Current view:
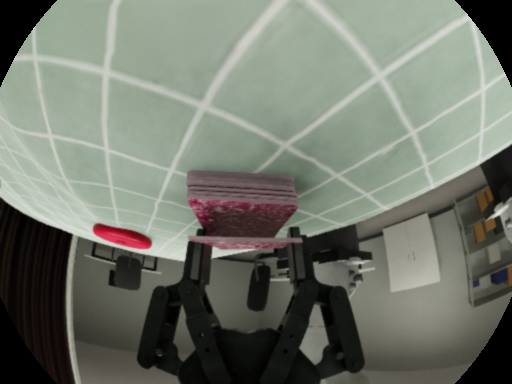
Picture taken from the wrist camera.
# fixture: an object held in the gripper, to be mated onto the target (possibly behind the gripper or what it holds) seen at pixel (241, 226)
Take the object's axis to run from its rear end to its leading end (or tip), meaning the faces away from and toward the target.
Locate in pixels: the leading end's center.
x=248, y=241
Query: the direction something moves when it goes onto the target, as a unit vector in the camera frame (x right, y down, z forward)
[0.00, -0.89, 0.46]
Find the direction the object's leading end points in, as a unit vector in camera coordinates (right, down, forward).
[-0.01, -0.94, 0.33]
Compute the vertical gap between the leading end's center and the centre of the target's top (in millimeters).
9.8 mm
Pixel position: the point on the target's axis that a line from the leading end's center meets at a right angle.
x=240, y=240
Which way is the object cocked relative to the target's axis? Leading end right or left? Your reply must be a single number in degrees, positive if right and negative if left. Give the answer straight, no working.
-1.2
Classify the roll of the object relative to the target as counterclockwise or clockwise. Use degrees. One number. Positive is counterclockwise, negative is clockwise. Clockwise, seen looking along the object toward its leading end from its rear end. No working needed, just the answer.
7.0
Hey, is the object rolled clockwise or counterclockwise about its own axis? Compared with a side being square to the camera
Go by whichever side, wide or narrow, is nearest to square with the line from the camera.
counterclockwise
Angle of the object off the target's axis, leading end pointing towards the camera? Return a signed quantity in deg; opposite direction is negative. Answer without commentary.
8.1
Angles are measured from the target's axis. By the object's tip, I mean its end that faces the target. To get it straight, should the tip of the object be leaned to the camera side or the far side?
Lean it 8.1° to the far side.
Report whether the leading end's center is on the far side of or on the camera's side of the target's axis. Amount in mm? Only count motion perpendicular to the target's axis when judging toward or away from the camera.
Can't tell exactly from this view: somewhere between 1.0 mm to the far side and 11.0 mm to the far side. I'd look again from closer, or from another side.
